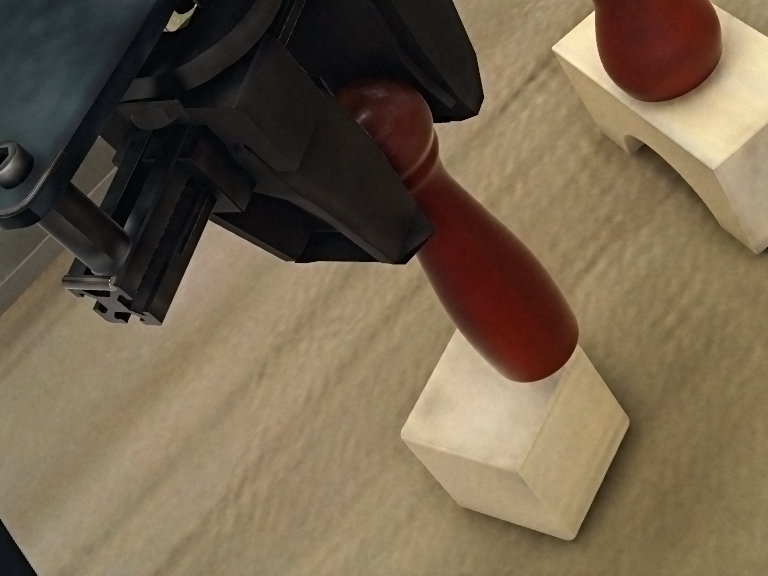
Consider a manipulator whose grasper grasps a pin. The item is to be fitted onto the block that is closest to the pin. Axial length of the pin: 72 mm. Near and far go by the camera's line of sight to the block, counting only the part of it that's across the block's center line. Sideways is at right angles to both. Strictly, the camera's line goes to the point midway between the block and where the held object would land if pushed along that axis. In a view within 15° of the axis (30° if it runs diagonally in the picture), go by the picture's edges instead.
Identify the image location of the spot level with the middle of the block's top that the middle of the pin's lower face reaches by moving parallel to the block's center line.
[554, 368]
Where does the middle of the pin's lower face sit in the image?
[535, 342]
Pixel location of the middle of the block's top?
[486, 389]
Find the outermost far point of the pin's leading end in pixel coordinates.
[512, 315]
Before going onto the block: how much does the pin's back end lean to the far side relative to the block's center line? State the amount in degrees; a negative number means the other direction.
-2
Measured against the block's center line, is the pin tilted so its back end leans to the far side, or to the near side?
Near side
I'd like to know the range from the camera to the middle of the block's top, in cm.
28.4 cm
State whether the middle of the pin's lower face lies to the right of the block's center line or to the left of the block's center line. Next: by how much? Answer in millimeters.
Right, 12.8 mm
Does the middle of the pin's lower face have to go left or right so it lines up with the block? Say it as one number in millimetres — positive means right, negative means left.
-12.8
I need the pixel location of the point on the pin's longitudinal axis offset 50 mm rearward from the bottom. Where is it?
[414, 185]
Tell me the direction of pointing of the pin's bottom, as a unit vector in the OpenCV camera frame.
[0.47, 0.54, 0.70]
